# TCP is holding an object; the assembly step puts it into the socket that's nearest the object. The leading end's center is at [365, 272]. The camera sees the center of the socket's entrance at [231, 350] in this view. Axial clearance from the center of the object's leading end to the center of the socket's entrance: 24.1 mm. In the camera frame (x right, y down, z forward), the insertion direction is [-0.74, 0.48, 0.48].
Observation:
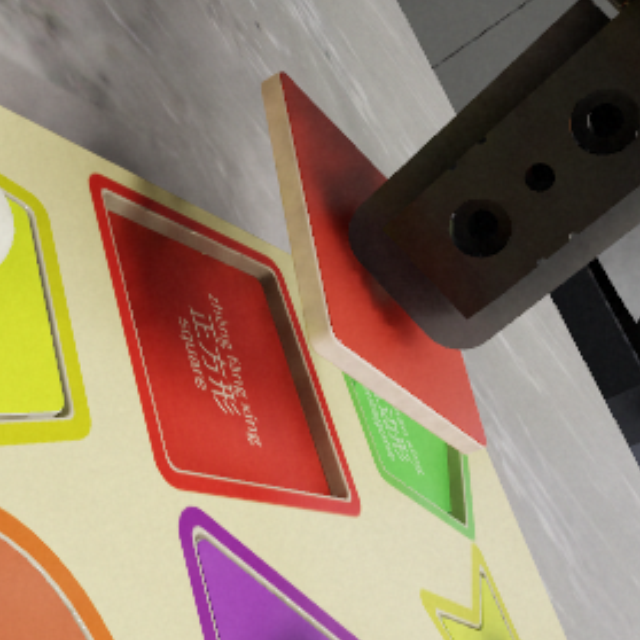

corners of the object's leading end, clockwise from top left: [258, 78], [403, 222], [467, 458], [308, 349]
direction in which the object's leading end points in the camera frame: [-0.78, 0.40, 0.48]
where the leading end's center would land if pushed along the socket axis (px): [231, 353]

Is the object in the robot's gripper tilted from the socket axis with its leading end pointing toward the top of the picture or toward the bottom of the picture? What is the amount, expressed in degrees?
5.4 degrees up

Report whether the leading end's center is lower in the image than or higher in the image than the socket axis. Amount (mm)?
0.4 mm lower

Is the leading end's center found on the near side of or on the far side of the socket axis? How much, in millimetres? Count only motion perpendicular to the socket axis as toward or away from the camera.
0.6 mm to the near side

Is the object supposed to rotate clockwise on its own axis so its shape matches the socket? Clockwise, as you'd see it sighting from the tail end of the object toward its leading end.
no
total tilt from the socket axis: 5.4 degrees
